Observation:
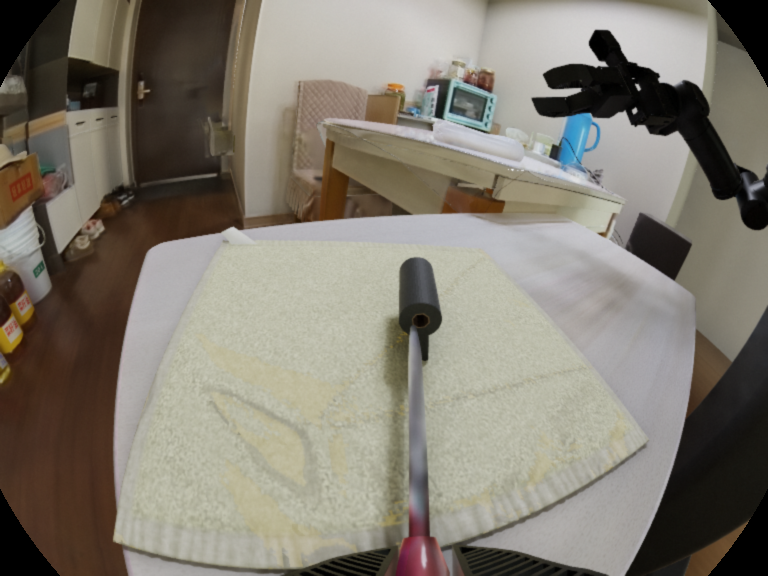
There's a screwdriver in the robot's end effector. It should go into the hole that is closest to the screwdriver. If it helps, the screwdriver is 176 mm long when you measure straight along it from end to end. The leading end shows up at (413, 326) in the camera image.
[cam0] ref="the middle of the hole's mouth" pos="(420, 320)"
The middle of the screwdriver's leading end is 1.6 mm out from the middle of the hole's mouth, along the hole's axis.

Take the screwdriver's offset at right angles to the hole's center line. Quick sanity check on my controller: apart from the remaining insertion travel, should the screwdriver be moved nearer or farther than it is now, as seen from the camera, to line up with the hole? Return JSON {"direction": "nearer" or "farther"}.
{"direction": "nearer"}

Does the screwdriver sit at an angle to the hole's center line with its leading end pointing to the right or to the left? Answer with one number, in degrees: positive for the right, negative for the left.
0.5

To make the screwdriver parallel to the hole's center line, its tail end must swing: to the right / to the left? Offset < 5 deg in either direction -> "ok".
ok

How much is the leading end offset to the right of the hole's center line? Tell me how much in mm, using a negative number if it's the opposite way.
-3.7

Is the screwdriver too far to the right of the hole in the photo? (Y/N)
N

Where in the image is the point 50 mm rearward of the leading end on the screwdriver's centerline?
(415, 412)

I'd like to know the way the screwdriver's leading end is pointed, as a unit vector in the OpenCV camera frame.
[0.06, -0.53, 0.85]

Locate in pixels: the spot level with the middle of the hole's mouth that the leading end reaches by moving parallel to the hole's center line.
(413, 324)

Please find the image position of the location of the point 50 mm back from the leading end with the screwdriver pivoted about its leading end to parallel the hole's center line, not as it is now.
(416, 411)

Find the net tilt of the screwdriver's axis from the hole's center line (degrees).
0.6 deg

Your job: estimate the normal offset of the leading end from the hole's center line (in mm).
4.2 mm
